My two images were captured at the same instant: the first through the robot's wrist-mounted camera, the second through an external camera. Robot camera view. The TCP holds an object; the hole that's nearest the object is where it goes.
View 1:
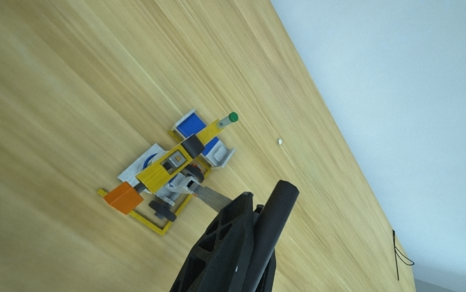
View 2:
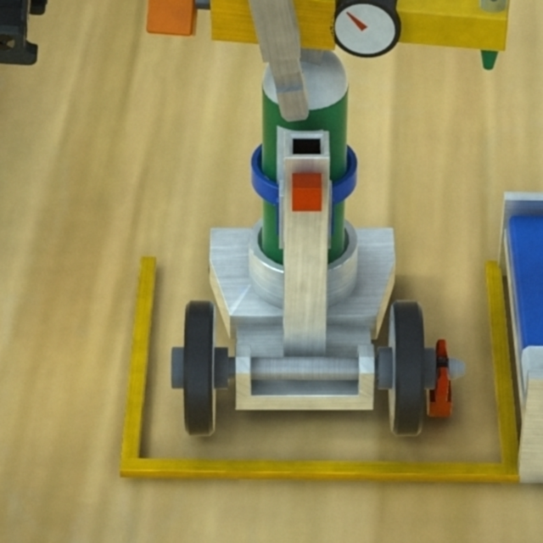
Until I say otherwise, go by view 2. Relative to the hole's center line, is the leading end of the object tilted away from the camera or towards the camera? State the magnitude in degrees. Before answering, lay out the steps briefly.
If it were straight, the object would be seen about 54° from end-on
It's seen about 46° from end-on
Its back end leans 54 - 46 = 8° towards the camera, so its leading end points away from the camera
Answer: away, 8 degrees

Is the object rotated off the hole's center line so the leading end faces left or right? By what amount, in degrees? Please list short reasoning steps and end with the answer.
Leading end at [296, 114]
30 mm back along its center line: [281, 48]
If it were straight, that would be at [297, 38]
The difference has a component of 15.5 px left
At about 3.13 px/mm, that's 15.5 / 3.13 = 5.0 mm
Its back end leans asin(5.0 / 30) = 10° that way, so its leading end points right
Answer: right, 10 degrees

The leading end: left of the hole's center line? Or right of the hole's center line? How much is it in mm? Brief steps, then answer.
Leading end at [296, 114], hole at [306, 144]
Gap along the axis ≈ 11.3 mm
Pushed straight in, it lands at [296, 141]
Its miss has a component of 10.2 px left
Scale that way ≈ 3.01 px/mm
Offset = 10.2 / 3.01 = 3.4 mm
Answer: left, 3.4 mm
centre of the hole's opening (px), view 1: [192, 185]
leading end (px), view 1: [193, 186]
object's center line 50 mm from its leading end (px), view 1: [216, 201]
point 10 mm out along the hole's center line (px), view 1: [195, 185]
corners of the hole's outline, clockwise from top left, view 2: [291, 134], [321, 134], [322, 153], [291, 153]
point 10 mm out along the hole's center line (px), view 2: [306, 119]
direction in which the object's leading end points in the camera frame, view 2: [0.17, 0.64, 0.75]
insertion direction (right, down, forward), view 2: [0.00, 0.76, 0.65]
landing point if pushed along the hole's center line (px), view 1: [189, 186]
